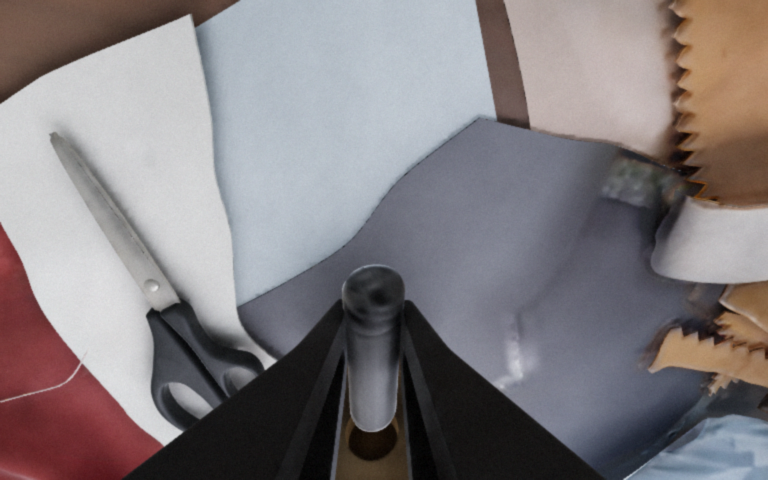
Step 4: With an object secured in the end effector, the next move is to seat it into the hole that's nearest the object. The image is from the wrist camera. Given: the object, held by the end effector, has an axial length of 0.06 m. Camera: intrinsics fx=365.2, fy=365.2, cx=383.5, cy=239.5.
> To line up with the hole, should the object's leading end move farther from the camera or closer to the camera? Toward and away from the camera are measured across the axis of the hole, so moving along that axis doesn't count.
Closer
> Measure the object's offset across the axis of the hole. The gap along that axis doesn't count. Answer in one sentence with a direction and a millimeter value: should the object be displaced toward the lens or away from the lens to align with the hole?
It should be displaced 3.7 mm toward the lens.
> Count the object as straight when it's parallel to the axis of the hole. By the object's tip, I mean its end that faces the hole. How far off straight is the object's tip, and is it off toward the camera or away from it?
16°, toward the camera
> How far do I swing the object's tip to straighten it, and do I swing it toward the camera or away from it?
16°, away from the camera
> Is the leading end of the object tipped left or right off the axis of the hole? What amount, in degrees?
Left, 3°
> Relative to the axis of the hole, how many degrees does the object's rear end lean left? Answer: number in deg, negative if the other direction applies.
-3
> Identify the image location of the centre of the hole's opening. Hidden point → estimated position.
(372, 430)
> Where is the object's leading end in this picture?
(372, 415)
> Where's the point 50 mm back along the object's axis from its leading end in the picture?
(371, 306)
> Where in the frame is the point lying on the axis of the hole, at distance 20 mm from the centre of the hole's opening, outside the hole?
(369, 411)
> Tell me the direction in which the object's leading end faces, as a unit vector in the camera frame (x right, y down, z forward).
[-0.01, 0.86, 0.51]
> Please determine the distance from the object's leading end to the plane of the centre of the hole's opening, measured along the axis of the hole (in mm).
5.3 mm
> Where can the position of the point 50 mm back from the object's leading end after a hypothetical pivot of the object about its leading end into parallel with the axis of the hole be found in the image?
(366, 349)
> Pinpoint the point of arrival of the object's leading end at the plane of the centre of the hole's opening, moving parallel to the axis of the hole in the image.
(372, 419)
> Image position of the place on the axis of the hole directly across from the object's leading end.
(371, 426)
